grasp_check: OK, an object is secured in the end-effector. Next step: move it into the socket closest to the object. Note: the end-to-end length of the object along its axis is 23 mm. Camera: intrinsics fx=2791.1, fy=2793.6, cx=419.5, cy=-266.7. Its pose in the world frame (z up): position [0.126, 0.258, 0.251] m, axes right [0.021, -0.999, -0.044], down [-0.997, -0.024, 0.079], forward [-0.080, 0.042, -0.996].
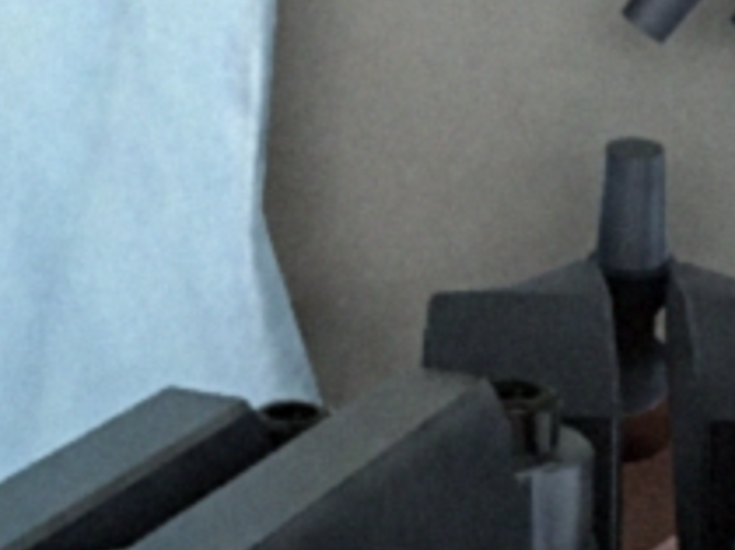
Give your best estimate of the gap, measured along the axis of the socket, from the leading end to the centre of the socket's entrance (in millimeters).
0 mm
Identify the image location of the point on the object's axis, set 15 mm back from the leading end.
x=632, y=241
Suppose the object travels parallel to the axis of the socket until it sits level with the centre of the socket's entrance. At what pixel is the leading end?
x=627, y=413
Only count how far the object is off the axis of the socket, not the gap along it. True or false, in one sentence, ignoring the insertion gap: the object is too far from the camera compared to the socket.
True, it is too far from the camera.
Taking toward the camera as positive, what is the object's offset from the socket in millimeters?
-2 mm
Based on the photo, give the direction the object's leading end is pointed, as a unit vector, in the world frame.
[-0.99, 0.00, -0.15]
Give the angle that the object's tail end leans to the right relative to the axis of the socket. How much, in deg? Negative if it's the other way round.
-1
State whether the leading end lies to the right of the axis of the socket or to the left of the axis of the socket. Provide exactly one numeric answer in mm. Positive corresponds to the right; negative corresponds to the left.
0
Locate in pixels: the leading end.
x=627, y=410
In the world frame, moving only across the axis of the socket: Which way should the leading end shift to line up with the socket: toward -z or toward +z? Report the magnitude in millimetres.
+z, 2 mm
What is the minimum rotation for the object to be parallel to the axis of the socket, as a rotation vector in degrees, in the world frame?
[0, -14, 0]
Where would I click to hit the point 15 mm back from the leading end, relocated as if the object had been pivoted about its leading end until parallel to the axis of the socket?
x=634, y=265
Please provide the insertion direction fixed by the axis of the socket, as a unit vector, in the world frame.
[-0.92, 0.00, -0.39]
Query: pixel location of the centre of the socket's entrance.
x=621, y=428
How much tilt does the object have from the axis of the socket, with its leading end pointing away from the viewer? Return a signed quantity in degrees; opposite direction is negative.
-14
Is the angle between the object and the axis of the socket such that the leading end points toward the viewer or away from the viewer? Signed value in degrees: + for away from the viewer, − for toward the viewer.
-14
